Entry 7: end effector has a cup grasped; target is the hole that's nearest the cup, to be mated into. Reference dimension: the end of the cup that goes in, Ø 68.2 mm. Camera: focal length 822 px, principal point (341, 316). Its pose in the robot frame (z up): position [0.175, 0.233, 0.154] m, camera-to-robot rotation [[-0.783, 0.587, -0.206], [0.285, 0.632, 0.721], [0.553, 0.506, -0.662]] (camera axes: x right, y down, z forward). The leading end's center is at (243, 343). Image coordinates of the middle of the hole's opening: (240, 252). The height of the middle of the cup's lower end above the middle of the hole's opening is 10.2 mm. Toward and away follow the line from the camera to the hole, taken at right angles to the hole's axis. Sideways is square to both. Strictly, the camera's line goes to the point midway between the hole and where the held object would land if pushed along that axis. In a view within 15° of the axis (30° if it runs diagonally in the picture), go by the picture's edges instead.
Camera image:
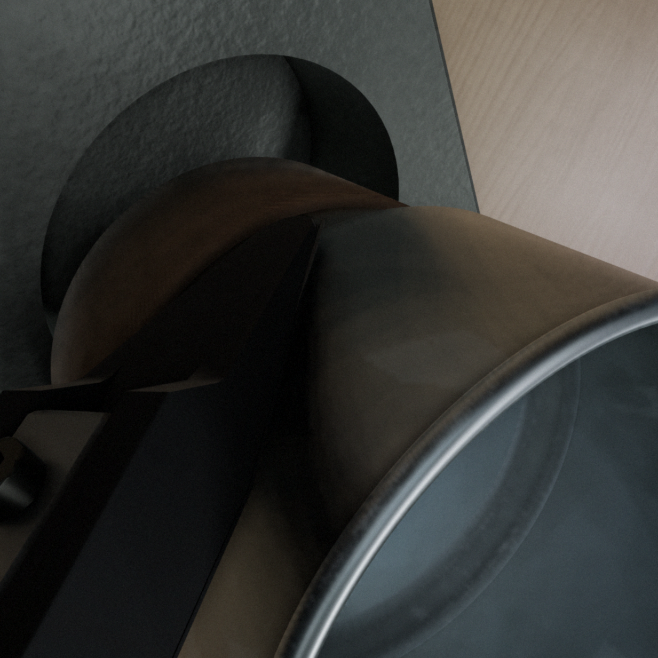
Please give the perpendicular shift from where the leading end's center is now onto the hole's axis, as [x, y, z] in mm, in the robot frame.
[-9.6, -9.3, 0.0]

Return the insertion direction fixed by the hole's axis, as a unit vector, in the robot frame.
[0.00, 0.00, -1.00]

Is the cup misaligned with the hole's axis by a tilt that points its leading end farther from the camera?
yes

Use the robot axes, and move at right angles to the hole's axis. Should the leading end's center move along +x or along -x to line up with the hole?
-x

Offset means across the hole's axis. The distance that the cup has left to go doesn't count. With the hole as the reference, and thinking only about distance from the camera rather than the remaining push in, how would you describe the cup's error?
Further from the camera than the target

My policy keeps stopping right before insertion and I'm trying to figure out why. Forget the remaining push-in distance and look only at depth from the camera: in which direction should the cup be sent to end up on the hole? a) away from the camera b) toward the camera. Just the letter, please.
b

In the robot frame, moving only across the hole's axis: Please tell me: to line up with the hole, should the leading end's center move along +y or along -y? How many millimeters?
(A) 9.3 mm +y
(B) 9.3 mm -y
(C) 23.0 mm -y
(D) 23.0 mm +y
B

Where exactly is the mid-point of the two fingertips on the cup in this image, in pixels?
(434, 397)

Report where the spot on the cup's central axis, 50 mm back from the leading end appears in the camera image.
(403, 484)

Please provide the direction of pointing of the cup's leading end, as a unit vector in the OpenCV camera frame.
[-0.52, -0.35, 0.78]
